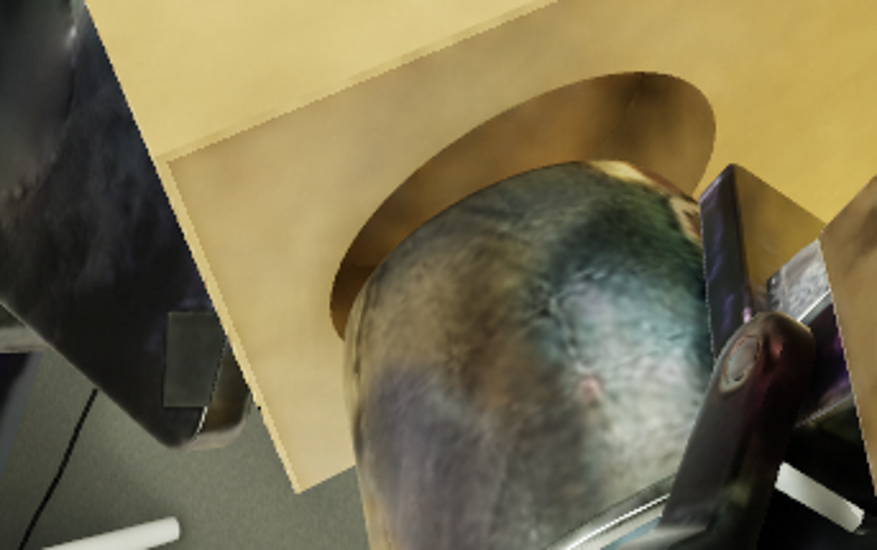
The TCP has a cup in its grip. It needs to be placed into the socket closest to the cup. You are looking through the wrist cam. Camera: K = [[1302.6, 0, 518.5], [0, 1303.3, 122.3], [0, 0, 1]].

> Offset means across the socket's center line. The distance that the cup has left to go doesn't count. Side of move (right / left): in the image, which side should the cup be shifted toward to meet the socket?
Right
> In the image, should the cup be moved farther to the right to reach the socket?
Yes
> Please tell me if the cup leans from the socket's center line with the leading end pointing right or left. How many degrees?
Right, 3.5°
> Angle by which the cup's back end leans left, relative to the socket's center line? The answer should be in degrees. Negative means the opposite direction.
3.5
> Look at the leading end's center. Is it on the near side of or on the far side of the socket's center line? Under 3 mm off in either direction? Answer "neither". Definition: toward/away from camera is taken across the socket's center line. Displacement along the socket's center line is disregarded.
neither
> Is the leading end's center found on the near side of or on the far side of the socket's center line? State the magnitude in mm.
Far side, 1.3 mm
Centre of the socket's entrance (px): (531, 228)
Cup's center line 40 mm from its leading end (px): (631, 507)
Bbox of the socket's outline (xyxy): [330, 71, 715, 363]
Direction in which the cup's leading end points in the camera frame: [-0.39, -0.70, 0.60]
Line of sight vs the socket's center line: 62.8°
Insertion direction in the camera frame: [-0.47, -0.71, 0.52]
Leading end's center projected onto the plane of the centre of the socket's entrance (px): (499, 253)
